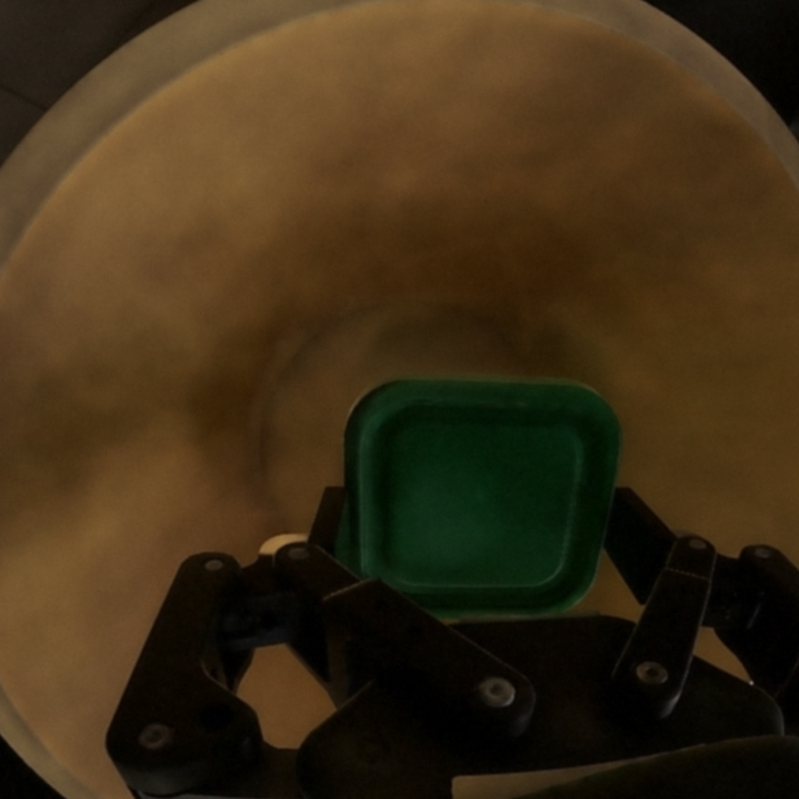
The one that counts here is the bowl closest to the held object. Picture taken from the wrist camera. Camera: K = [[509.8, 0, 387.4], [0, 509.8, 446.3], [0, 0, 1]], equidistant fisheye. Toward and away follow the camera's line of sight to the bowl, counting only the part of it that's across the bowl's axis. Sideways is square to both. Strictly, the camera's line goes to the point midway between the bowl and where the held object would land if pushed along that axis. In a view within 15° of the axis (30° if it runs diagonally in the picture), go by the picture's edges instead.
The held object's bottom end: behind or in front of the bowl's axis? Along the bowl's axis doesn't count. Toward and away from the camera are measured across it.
in front

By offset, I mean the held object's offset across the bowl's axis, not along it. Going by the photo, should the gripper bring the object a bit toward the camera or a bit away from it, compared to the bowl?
A bit away from the camera, 12 mm.

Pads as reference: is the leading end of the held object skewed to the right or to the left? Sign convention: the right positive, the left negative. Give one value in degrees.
2.3

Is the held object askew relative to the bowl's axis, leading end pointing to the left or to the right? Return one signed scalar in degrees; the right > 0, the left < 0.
11.7

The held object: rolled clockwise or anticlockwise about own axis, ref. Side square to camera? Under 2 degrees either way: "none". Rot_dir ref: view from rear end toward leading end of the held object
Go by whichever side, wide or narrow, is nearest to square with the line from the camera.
clockwise

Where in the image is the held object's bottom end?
(479, 502)

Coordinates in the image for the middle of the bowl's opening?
(472, 525)

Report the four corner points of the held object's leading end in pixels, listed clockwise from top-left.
(344, 370), (621, 381), (581, 604), (349, 601)

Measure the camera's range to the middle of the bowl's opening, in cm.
18.0 cm

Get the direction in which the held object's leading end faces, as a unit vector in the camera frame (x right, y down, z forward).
[0.06, -0.33, 0.94]

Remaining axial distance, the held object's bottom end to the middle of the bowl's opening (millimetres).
11 mm

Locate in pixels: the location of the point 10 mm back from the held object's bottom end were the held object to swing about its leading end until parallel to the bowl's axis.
(489, 514)
